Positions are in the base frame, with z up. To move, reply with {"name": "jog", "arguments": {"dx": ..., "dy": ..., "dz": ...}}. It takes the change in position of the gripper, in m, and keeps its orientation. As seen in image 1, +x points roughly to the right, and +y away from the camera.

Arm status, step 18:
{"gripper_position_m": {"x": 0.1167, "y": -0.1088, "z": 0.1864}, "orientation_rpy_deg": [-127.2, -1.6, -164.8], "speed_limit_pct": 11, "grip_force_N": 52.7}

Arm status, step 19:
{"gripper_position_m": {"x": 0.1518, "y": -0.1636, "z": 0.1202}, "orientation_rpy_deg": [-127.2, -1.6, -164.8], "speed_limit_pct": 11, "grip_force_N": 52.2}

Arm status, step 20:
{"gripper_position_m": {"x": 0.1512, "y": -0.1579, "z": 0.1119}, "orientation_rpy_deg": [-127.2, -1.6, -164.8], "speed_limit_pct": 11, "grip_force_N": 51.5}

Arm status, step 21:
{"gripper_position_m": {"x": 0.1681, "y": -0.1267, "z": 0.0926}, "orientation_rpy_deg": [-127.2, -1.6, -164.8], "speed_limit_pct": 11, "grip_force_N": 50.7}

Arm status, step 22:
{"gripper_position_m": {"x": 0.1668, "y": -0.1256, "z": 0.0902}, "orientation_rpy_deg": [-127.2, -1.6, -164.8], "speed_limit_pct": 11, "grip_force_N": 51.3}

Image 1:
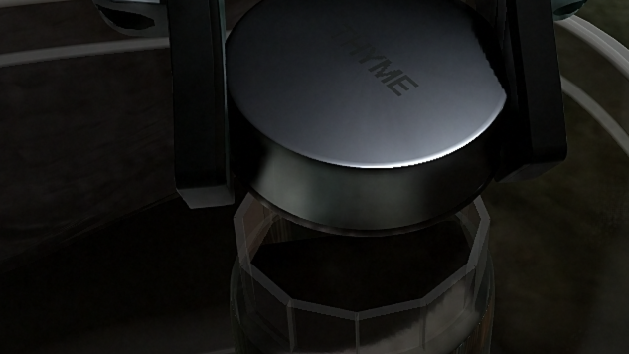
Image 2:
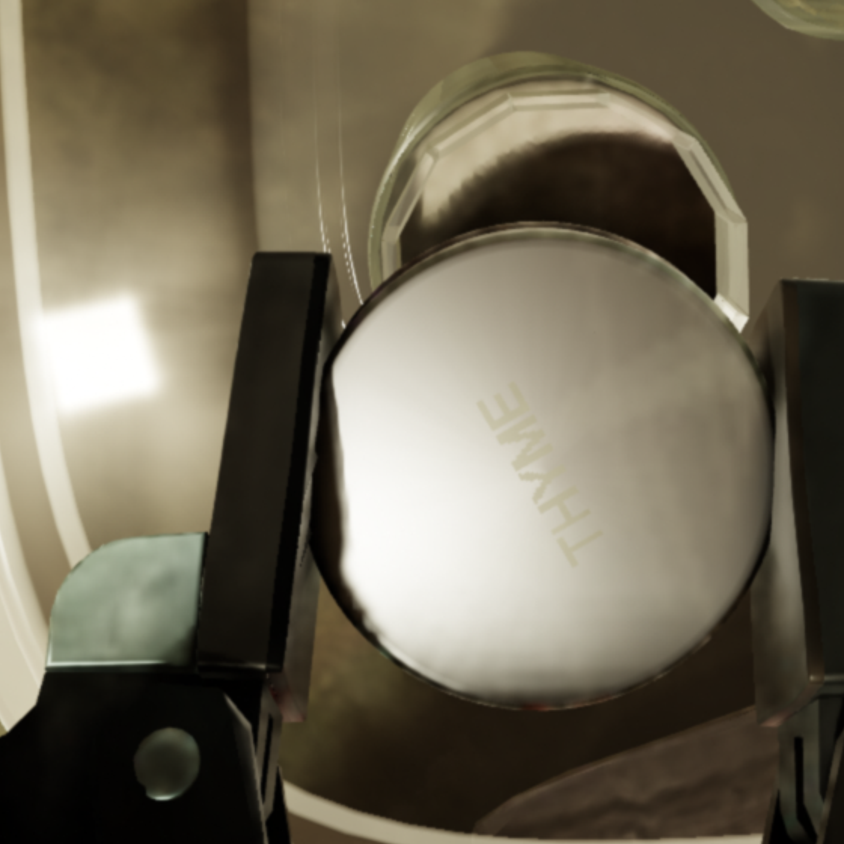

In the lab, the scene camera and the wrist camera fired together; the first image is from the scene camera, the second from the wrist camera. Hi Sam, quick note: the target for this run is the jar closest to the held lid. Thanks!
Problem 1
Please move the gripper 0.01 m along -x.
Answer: {"name": "jog", "arguments": {"dx": -0.0100, "dy": 0.0000, "dz": 0.0000}}
